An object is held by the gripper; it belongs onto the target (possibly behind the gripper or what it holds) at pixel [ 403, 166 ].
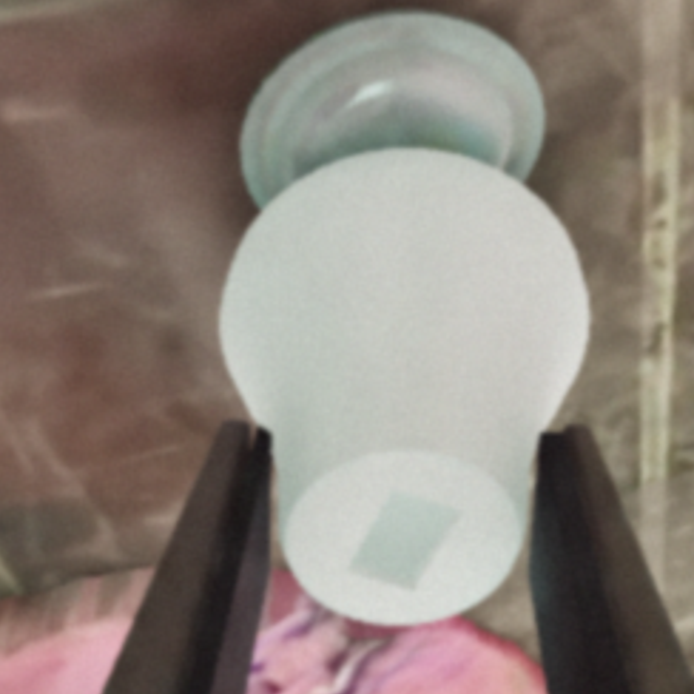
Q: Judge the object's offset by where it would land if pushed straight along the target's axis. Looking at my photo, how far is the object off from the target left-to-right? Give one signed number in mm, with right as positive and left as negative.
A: -4.4 mm

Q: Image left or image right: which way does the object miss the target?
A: Image left

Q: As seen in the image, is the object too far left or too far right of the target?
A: Too far left

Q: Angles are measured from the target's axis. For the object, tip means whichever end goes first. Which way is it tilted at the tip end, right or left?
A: right

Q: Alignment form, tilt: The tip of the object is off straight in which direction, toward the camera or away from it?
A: The tip is off straight by 13.1° away from the camera.

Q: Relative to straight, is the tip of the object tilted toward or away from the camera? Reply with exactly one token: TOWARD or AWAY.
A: AWAY

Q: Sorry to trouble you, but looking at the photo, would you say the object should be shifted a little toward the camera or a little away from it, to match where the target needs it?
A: toward
